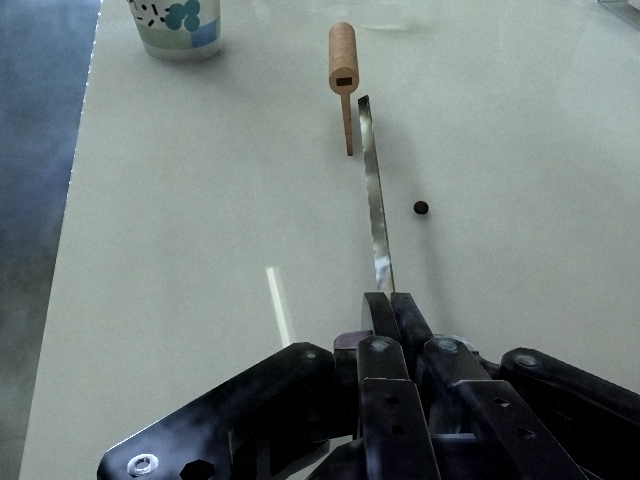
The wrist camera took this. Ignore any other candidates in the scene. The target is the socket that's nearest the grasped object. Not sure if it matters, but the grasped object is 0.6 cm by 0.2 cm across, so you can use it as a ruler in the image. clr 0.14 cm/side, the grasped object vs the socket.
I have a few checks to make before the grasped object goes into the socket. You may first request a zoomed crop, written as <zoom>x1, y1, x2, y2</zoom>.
<zoom>300, 50, 400, 150</zoom>
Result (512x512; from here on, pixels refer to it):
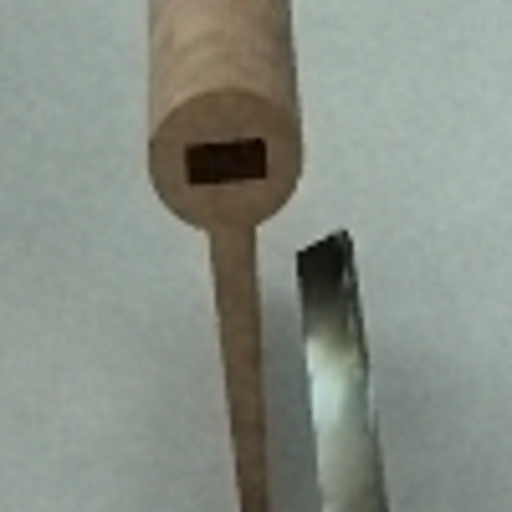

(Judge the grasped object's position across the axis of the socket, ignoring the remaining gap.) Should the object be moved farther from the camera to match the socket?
No

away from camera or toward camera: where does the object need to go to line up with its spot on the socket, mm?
toward camera, 7.0 mm

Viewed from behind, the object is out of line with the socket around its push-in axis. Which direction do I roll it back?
Clockwise

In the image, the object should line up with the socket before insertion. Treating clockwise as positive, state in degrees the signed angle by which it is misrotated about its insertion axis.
-26°

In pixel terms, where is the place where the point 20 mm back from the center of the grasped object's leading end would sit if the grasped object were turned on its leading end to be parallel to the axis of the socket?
[334, 349]

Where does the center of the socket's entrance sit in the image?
[226, 162]

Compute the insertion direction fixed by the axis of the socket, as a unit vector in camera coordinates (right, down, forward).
[0.01, -0.72, 0.69]

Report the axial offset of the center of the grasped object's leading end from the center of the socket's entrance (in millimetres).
7.3

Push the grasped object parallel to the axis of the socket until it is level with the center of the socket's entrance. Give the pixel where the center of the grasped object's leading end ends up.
[320, 212]

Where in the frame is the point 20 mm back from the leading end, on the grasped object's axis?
[336, 349]

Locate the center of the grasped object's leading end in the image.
[323, 247]
